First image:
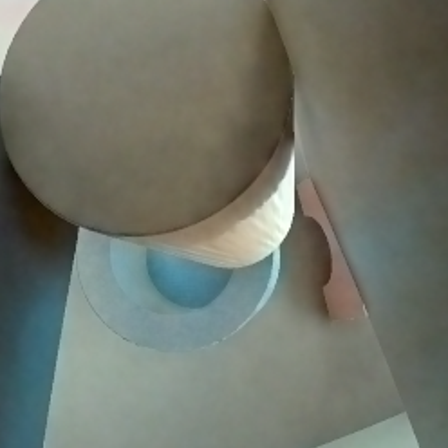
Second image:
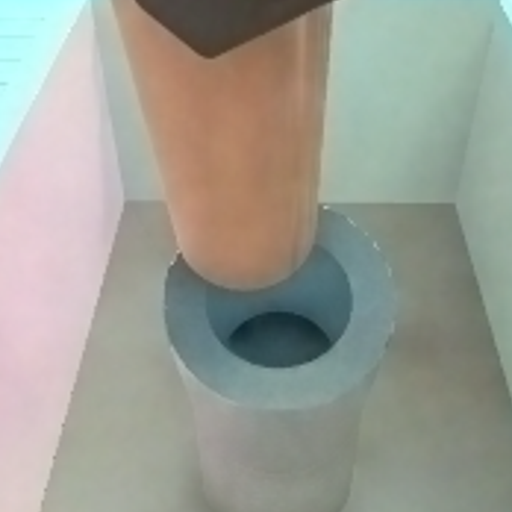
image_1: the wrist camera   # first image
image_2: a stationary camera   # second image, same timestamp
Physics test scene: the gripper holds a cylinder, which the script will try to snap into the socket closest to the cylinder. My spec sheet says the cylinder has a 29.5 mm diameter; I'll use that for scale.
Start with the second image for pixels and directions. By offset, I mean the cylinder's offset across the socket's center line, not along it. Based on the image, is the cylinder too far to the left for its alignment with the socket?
Yes
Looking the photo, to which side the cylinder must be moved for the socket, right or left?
Right
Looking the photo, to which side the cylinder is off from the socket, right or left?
Left
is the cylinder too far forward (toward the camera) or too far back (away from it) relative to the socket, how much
too far back, 16.4 mm
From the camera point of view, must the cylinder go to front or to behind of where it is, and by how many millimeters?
To front, 16.4 mm
